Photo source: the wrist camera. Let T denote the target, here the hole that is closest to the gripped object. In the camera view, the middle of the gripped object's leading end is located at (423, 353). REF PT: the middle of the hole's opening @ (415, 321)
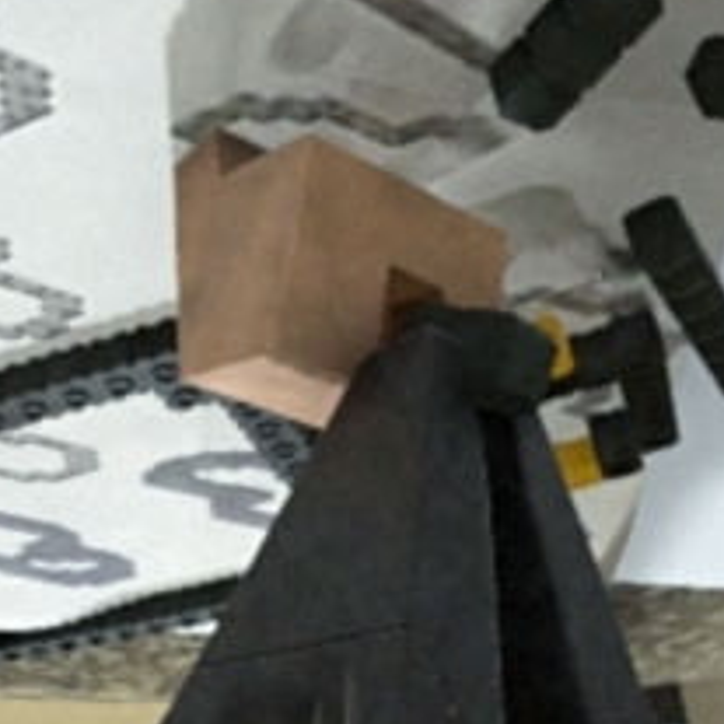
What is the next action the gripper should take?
Tilt the gripped object's tail end 14° up in the image and 4° farther from the camera, pivoting on its leading end. Roll it 3° counterclockwise, as seen from its tail end. Shift the gripped object 3.4 mm up in the image and 2.3 mm farther from the camera. Then push it straight in.
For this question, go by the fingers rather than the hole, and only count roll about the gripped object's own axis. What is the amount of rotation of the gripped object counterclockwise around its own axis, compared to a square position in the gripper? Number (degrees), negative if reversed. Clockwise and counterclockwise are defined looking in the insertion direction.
-1
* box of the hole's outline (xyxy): [376, 265, 448, 374]
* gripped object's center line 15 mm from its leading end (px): (527, 366)
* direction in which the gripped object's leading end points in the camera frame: [-0.61, -0.04, 0.79]
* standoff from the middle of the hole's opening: 2.3 mm
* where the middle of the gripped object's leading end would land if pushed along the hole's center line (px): (408, 356)
